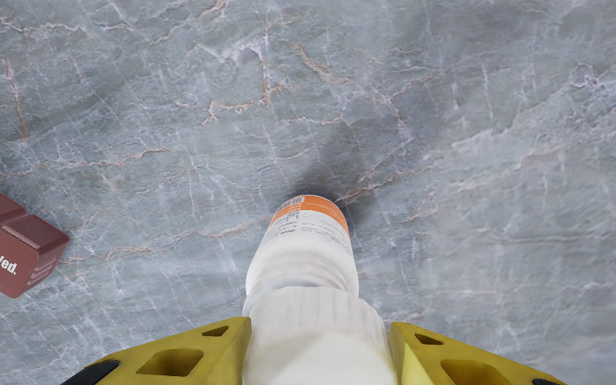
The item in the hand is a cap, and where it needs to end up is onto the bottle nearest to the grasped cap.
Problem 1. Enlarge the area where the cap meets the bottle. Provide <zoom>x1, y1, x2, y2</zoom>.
<zoom>170, 95, 460, 385</zoom>
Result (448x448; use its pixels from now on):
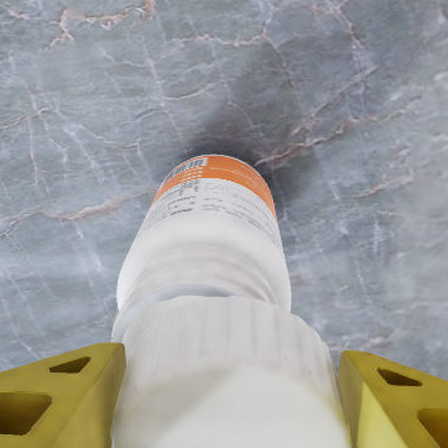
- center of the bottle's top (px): (195, 362)
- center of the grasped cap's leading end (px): (230, 381)
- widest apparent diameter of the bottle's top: 175 px
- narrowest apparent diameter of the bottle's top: 145 px
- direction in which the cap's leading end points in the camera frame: [0.05, -0.35, 0.94]
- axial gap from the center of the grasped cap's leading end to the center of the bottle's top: 2.2 mm
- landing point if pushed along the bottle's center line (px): (230, 373)
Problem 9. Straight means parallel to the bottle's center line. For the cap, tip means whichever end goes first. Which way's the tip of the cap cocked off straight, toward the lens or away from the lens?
Toward
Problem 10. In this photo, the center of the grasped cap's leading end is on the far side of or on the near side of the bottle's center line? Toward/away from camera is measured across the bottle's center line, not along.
far side
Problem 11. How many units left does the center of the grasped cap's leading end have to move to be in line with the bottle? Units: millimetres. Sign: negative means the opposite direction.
7.3
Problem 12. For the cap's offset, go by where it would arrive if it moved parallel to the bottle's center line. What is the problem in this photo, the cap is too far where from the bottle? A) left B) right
B
